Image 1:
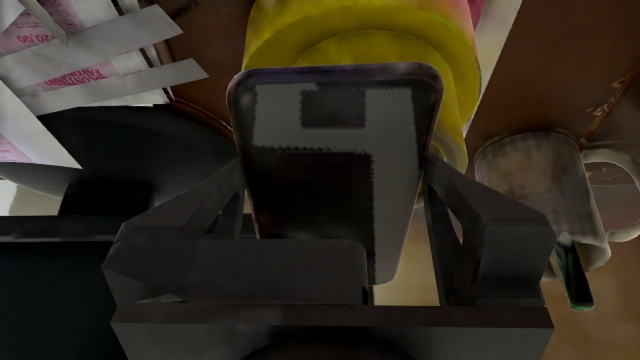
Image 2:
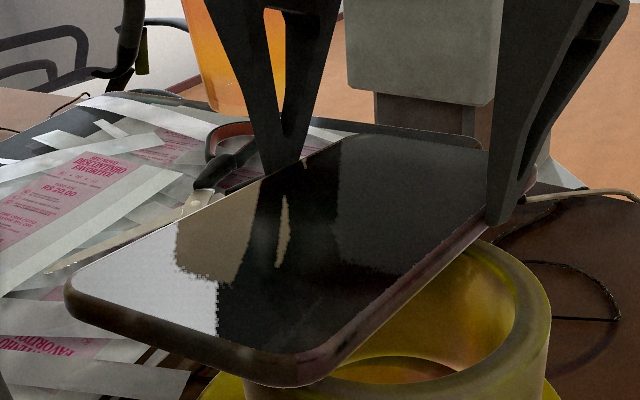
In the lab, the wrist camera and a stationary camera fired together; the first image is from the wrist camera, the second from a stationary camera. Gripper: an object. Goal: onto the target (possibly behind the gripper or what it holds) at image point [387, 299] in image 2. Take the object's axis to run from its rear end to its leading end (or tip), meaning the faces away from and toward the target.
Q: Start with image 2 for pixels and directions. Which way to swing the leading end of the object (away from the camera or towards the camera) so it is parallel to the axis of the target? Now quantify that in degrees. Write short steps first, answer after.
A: If it were straight, the object would be seen about 59° from end-on
It's seen about 65° from end-on
Its rear end leans 65 - 59 = 6° away from the camera, so its leading end points towards the camera
Answer: away, 6 degrees
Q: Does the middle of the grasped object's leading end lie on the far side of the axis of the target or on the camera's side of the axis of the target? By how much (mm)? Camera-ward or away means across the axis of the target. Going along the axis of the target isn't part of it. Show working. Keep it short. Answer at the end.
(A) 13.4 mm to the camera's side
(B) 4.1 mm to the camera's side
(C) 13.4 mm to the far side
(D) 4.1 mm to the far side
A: Image 2: leading end at (343, 232), target at (387, 299)
Image 1: leading end at (333, 196), target at (368, 174)
Let g be the gap along the axis, d the offset away from image 2's camera, and s the offset to the right in image 2
s ≈ -12.3 mm
In image 2 it looks 20.8 mm out along the axis: 0.81 g + 0.59 d + 0.02 s = 20.8
In image 1 it looks 10.3 mm out along the axis: 0.85 g - 0.47 d - 0.23 s = 10.3
Solving: g = 16.2 mm, d = 13.4 mm
Answer: C
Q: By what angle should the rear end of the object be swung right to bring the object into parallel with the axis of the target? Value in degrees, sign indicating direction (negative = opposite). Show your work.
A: Leading end at (343, 232)
10 mm back along its center line: (343, 202)
If it were straight, that would be at (341, 204)
The difference has a component of 2.2 px right
At about 3.28 px/mm, that's 2.2 / 3.28 = 0.7 mm
Its rear end leans asin(0.7 / 10) = 4° that way, so its leading end points left
Answer: -4
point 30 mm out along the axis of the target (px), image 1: (370, 228)
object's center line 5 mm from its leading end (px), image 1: (333, 205)
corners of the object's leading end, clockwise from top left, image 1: (222, 59), (446, 58), (397, 276), (268, 275)
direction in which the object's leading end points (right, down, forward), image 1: [0.02, -0.78, 0.62]
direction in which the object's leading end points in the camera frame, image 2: [0.00, 0.93, 0.37]
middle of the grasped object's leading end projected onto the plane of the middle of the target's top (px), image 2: (346, 276)
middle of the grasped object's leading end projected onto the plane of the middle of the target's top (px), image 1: (333, 167)
